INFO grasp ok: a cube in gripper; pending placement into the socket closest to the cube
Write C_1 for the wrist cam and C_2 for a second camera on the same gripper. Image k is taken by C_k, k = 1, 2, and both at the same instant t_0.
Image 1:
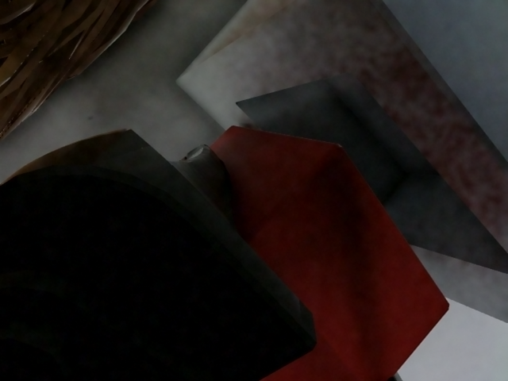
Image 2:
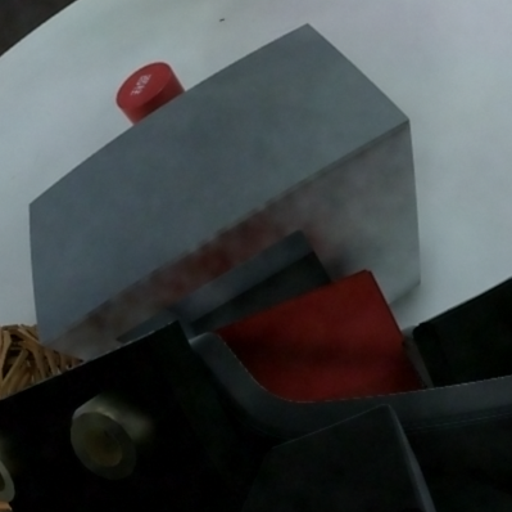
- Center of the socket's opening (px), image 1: (359, 177)
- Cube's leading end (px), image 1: (331, 206)
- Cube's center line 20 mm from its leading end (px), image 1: (275, 265)
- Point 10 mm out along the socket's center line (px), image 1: (330, 215)
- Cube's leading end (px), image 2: (292, 332)
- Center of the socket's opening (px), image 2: (244, 319)
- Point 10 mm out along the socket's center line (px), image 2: (259, 351)
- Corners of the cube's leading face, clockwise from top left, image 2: (183, 340), (369, 265), (369, 324), (239, 376)
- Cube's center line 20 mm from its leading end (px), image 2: (316, 394)
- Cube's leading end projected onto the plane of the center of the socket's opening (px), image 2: (286, 321)
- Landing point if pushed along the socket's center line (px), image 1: (341, 193)

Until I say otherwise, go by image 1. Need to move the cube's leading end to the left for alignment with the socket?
No

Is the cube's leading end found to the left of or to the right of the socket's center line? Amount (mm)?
Left, 1.0 mm

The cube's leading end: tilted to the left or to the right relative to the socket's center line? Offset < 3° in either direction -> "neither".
Right

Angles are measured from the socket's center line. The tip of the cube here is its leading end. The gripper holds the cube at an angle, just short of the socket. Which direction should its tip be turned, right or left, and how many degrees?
Left, 5 degrees

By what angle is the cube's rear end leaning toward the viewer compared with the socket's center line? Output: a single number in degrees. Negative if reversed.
2

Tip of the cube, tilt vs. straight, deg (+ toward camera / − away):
-2°

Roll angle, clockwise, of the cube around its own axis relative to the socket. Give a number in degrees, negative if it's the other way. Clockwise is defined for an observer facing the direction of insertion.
7

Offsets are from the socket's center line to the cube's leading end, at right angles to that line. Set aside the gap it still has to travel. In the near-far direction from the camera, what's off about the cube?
It's too far from the camera.

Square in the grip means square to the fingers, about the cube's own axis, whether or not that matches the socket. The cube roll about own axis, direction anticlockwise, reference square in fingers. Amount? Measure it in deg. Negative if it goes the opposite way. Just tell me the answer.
-7

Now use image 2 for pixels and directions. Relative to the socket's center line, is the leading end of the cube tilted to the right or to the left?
Right

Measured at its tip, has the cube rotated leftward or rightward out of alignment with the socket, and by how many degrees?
Rightward, 5°

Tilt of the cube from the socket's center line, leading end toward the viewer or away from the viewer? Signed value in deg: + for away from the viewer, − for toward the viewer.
-2
